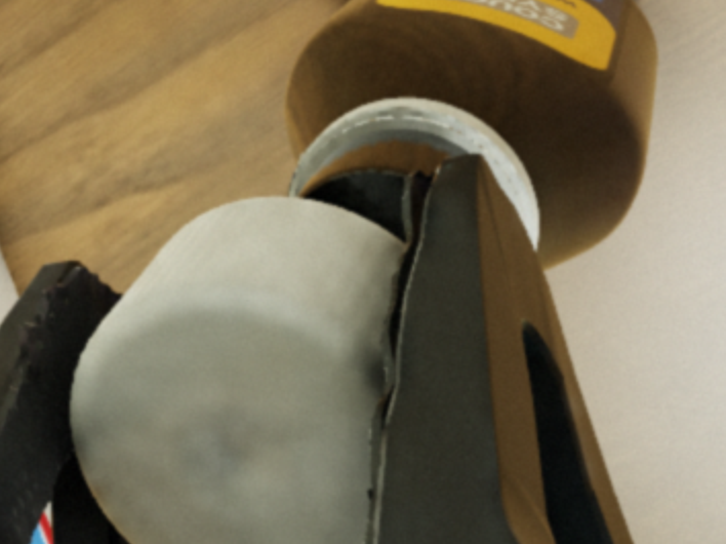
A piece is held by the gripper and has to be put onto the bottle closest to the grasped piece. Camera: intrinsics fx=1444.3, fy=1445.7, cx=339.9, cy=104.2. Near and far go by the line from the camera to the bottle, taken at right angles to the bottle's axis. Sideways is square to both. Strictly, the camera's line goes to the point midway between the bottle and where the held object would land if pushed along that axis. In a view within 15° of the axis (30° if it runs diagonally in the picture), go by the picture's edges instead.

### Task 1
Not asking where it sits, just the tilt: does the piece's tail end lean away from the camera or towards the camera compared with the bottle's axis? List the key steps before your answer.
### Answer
Leading end at (302, 356)
10 mm back along its center line: (264, 421)
If it were straight, that would be at (268, 412)
The difference has a component of 9.9 px away from the camera
At about 10.7 px/mm, that's 9.9 / 10.7 = 0.9 mm
Its tail end leans asin(0.9 / 10) = 5° that way, so its leading end points towards the camera
Answer: away

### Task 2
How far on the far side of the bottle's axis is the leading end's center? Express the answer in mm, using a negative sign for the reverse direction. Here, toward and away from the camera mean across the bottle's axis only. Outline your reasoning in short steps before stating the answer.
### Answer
Leading end at (302, 356), bottle at (380, 277)
Gap along the axis ≈ 32.0 mm
Pushed straight on, it lands at (383, 222)
Its miss has a component of 49.5 px towards the camera
Scale that way ≈ 8.44 px/mm
Offset = 49.5 / 8.44 = 5.9 mm
Answer: -5.9

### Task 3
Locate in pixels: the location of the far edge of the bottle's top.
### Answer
(329, 365)

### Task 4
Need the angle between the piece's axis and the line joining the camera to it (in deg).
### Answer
36

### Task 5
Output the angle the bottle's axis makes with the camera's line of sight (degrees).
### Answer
27

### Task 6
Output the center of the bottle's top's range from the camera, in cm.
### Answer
15.7 cm

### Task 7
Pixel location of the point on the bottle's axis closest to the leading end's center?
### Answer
(300, 423)
